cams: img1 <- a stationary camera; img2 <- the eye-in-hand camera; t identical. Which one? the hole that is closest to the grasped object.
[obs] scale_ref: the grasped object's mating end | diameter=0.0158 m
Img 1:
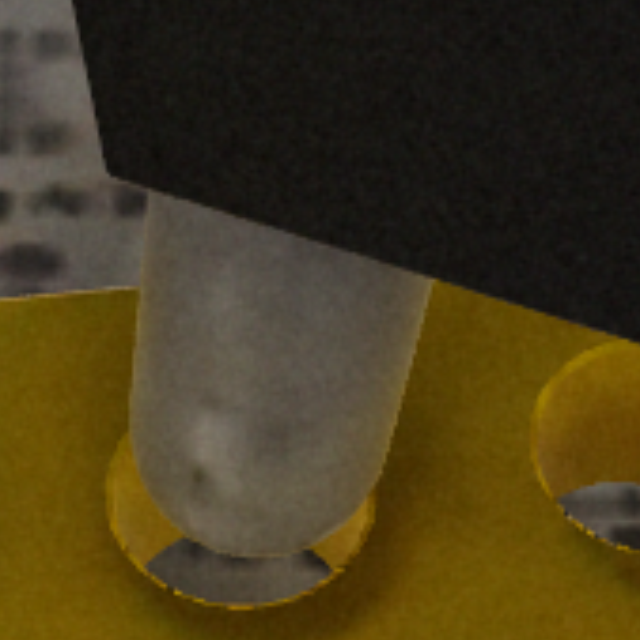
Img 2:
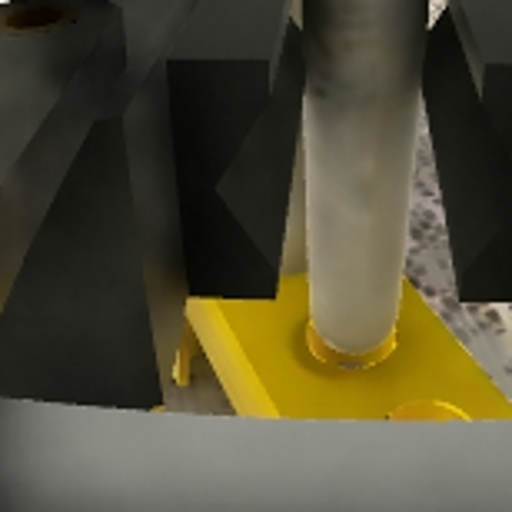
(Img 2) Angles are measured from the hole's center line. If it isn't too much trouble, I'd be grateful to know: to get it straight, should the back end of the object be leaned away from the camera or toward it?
Away
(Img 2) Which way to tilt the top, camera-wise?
Away from the camera.
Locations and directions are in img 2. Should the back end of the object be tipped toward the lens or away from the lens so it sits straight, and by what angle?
Away from the lens, 4°
